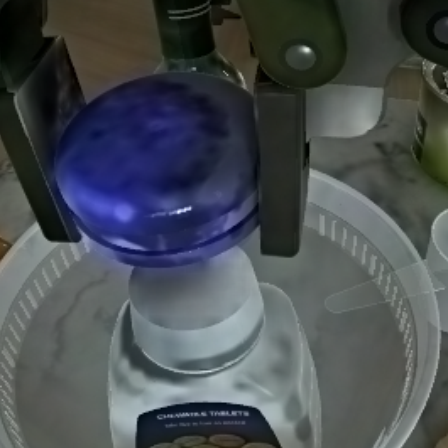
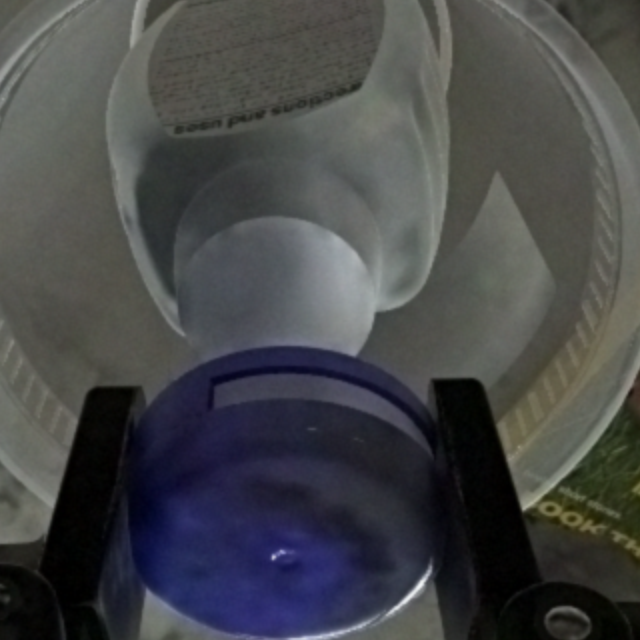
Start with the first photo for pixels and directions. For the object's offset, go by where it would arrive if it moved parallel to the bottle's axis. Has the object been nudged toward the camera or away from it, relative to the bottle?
Toward it
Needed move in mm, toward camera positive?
-4.7 mm
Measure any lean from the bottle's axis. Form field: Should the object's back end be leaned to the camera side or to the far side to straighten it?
The back end should be leaned 5° to the far side.
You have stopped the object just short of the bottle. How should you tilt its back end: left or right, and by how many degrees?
Right, 2°
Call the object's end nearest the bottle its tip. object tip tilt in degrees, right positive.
2
